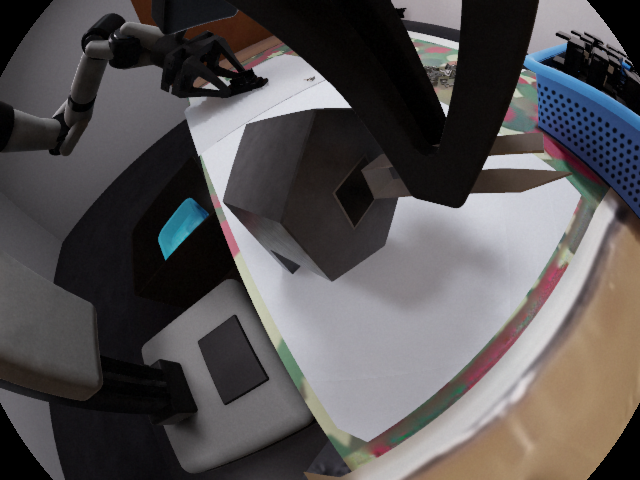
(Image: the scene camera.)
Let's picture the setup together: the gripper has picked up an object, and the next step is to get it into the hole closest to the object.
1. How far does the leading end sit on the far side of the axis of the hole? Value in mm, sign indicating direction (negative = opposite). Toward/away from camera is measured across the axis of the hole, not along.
5.2

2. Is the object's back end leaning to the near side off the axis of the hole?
yes

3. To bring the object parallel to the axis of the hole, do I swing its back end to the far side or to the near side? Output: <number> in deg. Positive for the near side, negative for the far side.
-9

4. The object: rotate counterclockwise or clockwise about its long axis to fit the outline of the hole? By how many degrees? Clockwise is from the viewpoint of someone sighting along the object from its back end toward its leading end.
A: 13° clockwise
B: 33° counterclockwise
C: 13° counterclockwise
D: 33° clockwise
C

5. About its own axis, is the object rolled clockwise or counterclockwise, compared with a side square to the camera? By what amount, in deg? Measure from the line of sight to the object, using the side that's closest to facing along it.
counterclockwise, 22°

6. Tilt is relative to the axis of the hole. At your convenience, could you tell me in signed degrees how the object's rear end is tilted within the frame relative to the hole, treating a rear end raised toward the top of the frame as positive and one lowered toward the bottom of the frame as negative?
+12°

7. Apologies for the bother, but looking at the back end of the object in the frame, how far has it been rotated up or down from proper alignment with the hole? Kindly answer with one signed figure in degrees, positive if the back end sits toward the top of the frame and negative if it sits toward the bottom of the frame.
+12°

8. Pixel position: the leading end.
(377, 175)

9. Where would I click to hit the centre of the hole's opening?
(359, 191)

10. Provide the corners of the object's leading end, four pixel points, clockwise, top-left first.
(360, 170), (380, 154), (392, 181), (374, 198)

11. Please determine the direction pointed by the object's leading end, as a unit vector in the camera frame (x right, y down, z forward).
[-0.57, -0.07, 0.82]

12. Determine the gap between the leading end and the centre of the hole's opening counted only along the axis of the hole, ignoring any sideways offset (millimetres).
2.5 mm

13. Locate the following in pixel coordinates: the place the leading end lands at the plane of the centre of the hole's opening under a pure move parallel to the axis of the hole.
(371, 175)

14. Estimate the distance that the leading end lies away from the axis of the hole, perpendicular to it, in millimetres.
7.9 mm
